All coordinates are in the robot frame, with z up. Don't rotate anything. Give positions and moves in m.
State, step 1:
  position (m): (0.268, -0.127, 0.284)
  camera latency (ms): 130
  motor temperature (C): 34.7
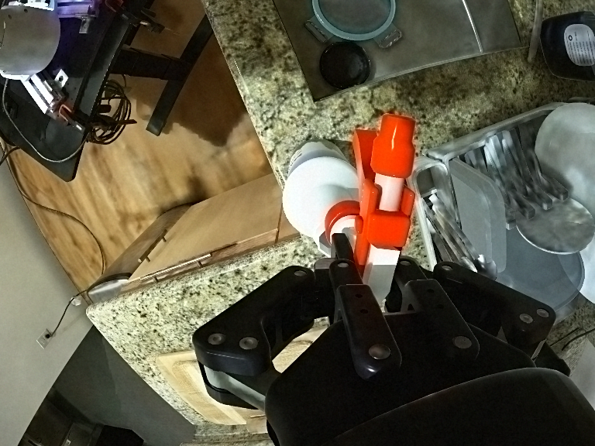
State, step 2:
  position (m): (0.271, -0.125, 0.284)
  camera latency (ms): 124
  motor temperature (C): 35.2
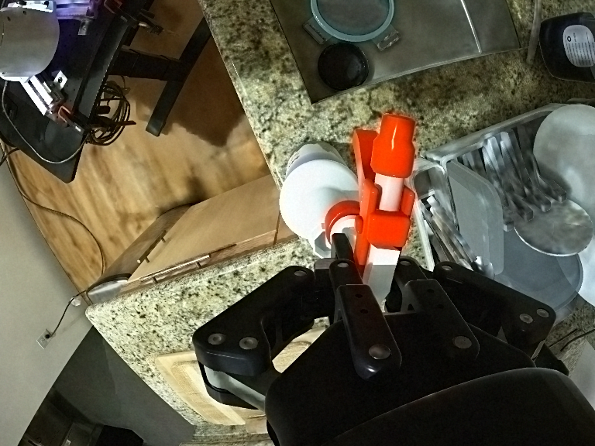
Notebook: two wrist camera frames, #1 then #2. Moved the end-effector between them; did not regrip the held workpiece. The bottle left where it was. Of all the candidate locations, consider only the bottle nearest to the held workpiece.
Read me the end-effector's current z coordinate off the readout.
0.284 m

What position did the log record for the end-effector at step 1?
(0.268, -0.127, 0.284)
